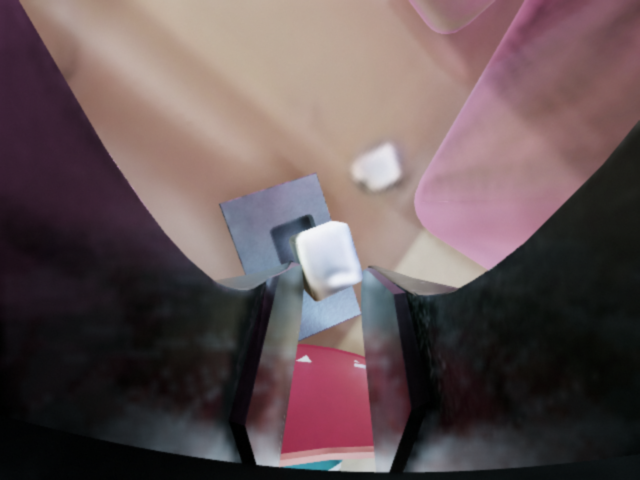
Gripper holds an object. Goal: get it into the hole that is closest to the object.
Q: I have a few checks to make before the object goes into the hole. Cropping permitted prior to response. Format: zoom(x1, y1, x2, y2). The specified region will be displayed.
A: zoom(220, 190, 340, 310)
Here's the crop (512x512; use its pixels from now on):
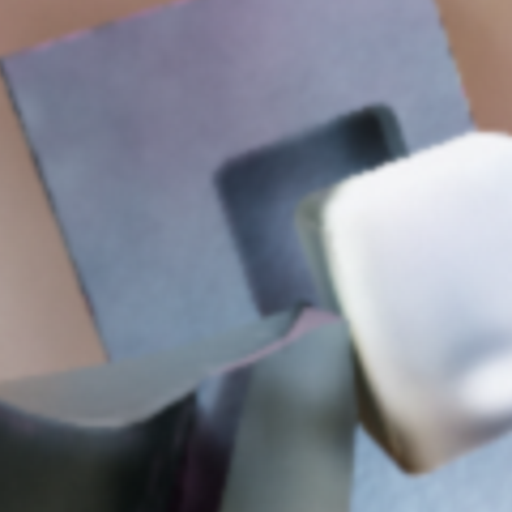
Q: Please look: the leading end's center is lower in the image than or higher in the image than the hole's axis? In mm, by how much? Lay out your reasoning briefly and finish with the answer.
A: Leading end at [428, 283], hole at [335, 237]
Gap along the axis ≈ 24.7 mm
Pushed straight in, it lands at [367, 253]
Its miss has a component of 16.5 px down in the image
Scale that way ≈ 9.61 px/mm
Offset = 16.5 / 9.61 = 1.7 mm
Answer: Lower, 1.7 mm
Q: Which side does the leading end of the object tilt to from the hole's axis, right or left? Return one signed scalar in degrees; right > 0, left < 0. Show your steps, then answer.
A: Leading end at [428, 283]
10 mm back along its center line: [459, 299]
If it were straight, that would be at [460, 298]
The difference has a component of 0.9 px left
At about 11.84 px/mm, that's 0.9 / 11.84 = 0.1 mm
Its back end leans asin(0.1 / 10) = 1° that way, so its leading end points right
Answer: 1
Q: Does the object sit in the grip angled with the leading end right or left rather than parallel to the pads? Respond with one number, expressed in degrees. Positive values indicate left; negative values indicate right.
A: 16
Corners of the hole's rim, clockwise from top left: [205, 163], [391, 98], [459, 306], [279, 375]
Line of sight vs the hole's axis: 13°
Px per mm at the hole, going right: 9.5
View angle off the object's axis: 16°
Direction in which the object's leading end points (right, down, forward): [-0.25, -0.08, 0.97]
